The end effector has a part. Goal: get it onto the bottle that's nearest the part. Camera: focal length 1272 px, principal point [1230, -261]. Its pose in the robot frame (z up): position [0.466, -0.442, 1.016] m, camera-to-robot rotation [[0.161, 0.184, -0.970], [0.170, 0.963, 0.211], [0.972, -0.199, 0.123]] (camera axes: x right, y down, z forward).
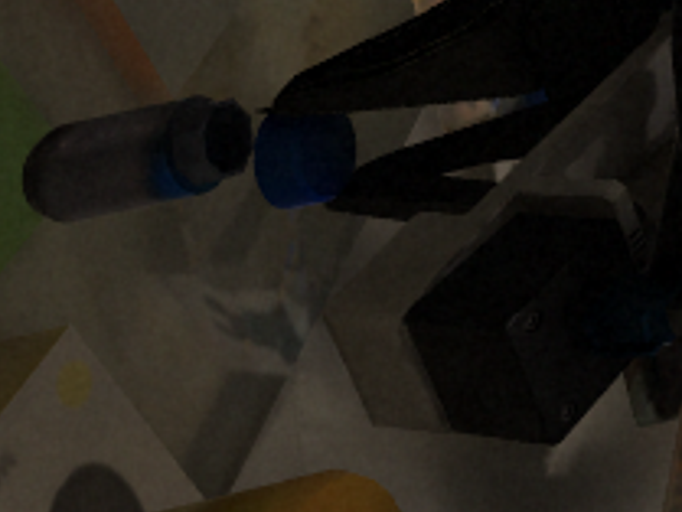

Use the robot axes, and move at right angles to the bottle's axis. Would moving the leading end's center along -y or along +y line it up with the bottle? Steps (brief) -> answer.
Move down in the image ≈ -7.8 mm, along [0.35, 0.94, 0.00]
Move farther from the camera ≈ 5.2 mm, along [-0.94, 0.35, 0.00]
y: -7.8 × 0.94 + 5.2 × 0.35 = -5.5 mm
Final answer: -y
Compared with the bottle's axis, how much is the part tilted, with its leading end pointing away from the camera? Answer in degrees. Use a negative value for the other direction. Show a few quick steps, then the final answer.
If it were straight, the part would be seen about 59° from end-on
It's seen about 59° from end-on
Its rear end leans 59 - 59 = 0°
Final answer: 0
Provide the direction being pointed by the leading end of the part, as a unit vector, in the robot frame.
[-0.01, -0.02, -1.00]
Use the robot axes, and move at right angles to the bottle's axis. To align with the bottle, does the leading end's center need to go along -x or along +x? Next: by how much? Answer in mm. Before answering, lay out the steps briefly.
Move down in the image ≈ -7.8 mm, along [0.35, 0.94, 0.00]
Move farther from the camera ≈ 5.2 mm, along [-0.94, 0.35, 0.00]
x: -7.8 × 0.35 + 5.2 × -0.94 = -7.6 mm
Final answer: -x, 7.6 mm
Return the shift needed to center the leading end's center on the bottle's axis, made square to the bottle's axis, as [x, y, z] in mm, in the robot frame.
[-7.6, -5.4, 0.0]
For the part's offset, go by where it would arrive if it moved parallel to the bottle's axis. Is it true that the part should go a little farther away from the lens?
Yes
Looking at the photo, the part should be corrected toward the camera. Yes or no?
No
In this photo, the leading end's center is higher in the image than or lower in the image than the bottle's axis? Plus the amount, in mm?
lower, 7.8 mm
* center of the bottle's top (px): [227, 138]
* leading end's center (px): [287, 156]
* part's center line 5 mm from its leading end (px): [308, 152]
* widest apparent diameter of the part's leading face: 105 px
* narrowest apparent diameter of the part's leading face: 66 px
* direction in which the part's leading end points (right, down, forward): [-0.98, 0.18, -0.12]
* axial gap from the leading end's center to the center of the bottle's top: 16.8 mm
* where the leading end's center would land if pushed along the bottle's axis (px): [216, 172]
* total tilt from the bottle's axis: 1 degree
